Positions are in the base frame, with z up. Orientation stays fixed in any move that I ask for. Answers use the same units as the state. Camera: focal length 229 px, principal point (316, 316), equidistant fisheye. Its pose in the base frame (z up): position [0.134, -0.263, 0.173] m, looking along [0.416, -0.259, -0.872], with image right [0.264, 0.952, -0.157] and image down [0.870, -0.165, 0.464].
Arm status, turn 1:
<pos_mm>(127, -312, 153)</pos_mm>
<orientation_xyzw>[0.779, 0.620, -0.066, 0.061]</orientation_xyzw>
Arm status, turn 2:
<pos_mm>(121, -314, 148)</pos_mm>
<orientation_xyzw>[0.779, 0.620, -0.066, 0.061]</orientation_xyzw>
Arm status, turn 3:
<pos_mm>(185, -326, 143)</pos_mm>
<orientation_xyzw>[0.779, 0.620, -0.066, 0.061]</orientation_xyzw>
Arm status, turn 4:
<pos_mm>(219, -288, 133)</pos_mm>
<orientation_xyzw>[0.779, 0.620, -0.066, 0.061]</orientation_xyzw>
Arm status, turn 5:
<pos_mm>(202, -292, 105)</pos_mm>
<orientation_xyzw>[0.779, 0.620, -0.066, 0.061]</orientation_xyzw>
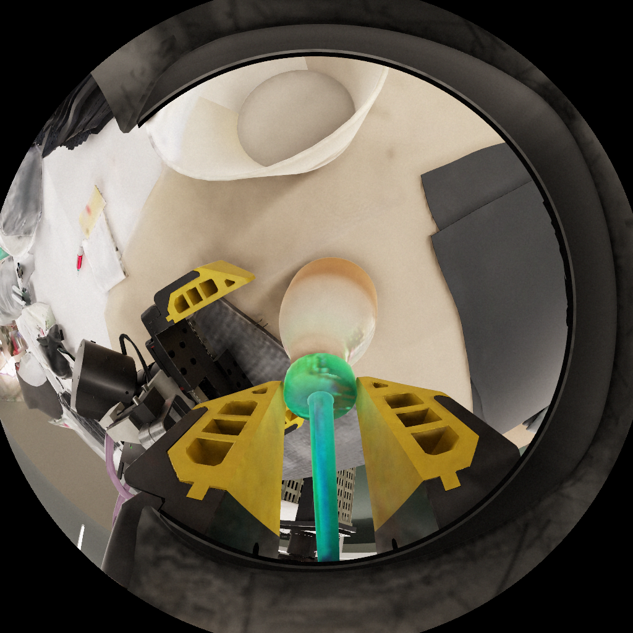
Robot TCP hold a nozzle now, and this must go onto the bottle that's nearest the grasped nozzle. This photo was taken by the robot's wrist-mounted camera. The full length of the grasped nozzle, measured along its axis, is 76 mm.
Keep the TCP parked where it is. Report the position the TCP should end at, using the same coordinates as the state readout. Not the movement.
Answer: (202, -292, 105)

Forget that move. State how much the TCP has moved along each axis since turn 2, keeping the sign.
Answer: (81, 22, -43)

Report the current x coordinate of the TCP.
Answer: 202

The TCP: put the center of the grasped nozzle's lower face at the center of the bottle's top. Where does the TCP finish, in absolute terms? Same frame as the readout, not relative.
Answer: (199, -295, 100)
